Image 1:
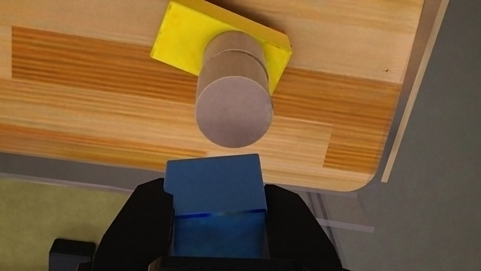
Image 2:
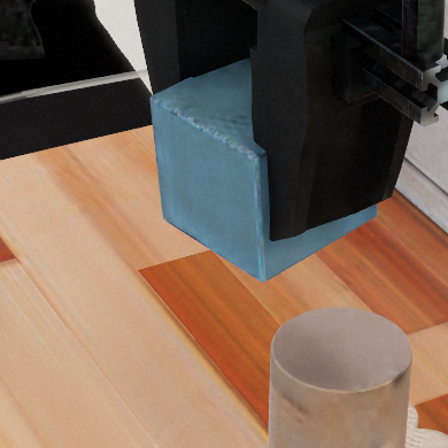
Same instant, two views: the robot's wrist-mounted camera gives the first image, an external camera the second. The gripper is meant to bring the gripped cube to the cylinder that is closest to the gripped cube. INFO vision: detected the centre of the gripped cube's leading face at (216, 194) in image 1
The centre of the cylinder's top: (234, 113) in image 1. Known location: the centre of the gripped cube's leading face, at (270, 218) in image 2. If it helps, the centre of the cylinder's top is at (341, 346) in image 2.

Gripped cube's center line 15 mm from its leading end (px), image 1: (216, 224)
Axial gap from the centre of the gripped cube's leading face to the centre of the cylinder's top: 33 mm
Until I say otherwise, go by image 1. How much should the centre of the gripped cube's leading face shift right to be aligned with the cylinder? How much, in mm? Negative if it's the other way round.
+7
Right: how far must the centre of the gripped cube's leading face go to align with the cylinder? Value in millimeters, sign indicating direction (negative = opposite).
+7
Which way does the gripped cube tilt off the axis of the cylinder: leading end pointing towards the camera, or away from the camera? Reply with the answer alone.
Towards
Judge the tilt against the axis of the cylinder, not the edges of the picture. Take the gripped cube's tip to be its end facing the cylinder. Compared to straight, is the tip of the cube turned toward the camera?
Yes
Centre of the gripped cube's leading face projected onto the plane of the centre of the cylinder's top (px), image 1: (216, 148)
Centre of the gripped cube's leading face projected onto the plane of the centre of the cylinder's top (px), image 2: (266, 356)
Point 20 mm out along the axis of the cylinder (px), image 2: (346, 266)
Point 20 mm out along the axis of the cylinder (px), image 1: (235, 137)
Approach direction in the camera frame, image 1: [-0.04, -0.43, 0.90]
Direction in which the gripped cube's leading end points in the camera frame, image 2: [0.00, 0.81, 0.58]
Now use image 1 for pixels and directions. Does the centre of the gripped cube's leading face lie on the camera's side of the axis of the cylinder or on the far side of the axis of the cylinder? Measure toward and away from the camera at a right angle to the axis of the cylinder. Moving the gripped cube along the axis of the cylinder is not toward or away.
Far side
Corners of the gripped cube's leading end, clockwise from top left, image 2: (161, 220), (278, 157), (379, 217), (261, 286)
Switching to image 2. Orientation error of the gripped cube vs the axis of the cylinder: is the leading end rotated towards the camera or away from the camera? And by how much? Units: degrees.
3.4° away
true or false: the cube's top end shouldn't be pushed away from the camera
false
